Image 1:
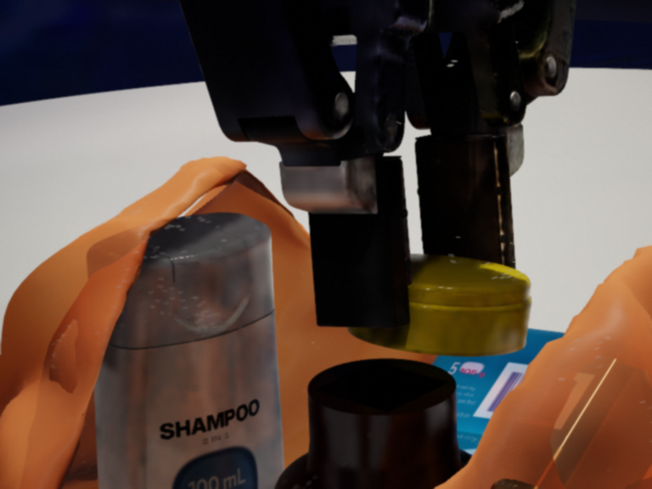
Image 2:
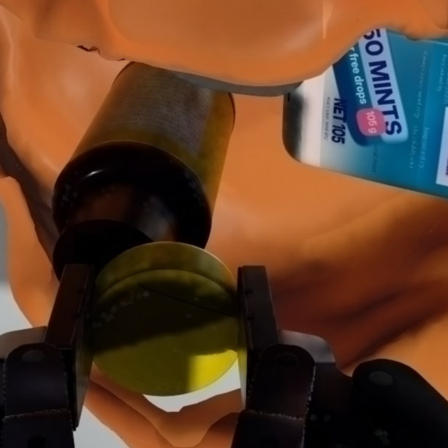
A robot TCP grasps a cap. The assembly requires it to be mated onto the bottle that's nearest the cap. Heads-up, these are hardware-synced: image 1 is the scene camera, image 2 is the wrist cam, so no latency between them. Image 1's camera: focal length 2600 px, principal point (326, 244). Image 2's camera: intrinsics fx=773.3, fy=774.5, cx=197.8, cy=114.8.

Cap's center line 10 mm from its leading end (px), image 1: (440, 292)
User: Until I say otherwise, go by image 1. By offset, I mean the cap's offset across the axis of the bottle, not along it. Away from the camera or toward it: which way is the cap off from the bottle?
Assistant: away
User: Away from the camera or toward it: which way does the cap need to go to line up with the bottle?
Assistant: toward
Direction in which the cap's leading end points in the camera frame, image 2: [-0.05, -0.46, 0.89]
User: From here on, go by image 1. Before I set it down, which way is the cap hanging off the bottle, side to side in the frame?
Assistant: Right
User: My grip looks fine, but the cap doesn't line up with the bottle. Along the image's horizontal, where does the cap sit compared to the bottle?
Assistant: To the right of it.
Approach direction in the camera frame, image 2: [0.14, -0.45, 0.88]
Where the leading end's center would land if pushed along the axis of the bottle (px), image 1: (437, 364)
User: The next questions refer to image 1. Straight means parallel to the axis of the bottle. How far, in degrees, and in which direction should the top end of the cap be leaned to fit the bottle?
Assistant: 6.1° to the left
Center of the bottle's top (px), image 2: (109, 268)
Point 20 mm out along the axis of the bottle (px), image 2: (90, 317)
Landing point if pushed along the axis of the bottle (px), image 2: (169, 285)
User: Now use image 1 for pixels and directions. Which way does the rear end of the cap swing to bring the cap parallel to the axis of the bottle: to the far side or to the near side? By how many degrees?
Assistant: Near side, 9.4 degrees
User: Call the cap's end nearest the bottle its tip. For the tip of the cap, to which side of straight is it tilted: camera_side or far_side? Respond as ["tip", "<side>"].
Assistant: ["tip", "camera_side"]
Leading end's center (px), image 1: (436, 335)
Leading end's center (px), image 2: (164, 302)
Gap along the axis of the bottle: 6.9 mm
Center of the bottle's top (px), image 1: (381, 386)
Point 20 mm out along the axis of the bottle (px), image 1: (379, 301)
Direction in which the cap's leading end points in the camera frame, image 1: [-0.08, 0.98, 0.18]
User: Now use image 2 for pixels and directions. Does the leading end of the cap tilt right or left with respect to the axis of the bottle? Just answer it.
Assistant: Left
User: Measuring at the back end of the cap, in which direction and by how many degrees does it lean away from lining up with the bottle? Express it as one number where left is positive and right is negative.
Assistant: -10.7°
